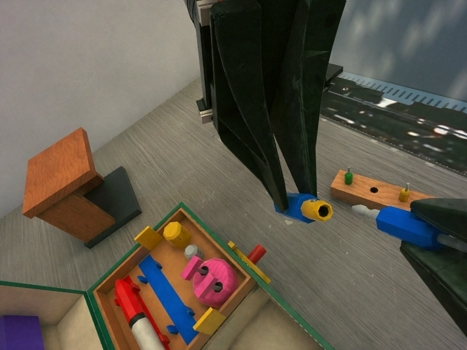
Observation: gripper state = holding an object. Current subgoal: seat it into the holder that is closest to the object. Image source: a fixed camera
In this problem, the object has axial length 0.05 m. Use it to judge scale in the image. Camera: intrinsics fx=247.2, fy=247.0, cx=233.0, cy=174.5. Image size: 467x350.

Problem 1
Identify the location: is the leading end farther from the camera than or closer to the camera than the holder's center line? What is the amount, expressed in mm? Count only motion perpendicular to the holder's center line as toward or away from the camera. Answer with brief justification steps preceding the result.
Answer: Leading end at (353, 207), holder at (324, 211)
Gap along the axis ≈ 33.2 mm
Pushed straight in, it lands at (312, 201)
Its miss has a component of 13.9 px closer to the camera
Scale that way ≈ 1.67 px/mm
Offset = 13.9 / 1.67 = 8.3 mm
So: closer, 8.3 mm
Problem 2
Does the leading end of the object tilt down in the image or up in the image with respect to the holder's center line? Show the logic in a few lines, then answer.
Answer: Leading end at (353, 207)
30 mm back along its center line: (422, 232)
If it were straight, that would be at (421, 218)
The difference has a component of 13.3 px down in the image
At about 3.4 px/mm, that's 13.3 / 3.4 = 3.9 mm
Its back end leans asin(3.9 / 30) = 7° that way, so its leading end points up in the image
So: up
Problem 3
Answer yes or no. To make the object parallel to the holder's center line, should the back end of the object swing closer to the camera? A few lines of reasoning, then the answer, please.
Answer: Leading end at (353, 207)
30 mm back along its center line: (422, 232)
If it were straight, that would be at (421, 218)
The difference has a component of 4.3 px farther from the camera
At about 2.83 px/mm, that's 4.3 / 2.83 = 1.5 mm
Its back end leans asin(1.5 / 30) = 3° that way, so its leading end points closer to the camera
So: yes
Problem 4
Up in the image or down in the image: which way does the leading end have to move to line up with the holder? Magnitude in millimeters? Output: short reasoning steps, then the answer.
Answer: Leading end at (353, 207), holder at (324, 211)
Gap along the axis ≈ 33.2 mm
Pushed straight in, it lands at (312, 201)
Its miss has a component of 8.0 px up in the image
Scale that way ≈ 1.83 px/mm
Offset = 8.0 / 1.83 = 4.4 mm
So: down, 4.4 mm
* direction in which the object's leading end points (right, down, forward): [-0.22, -0.11, 0.97]
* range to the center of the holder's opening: 14.6 cm
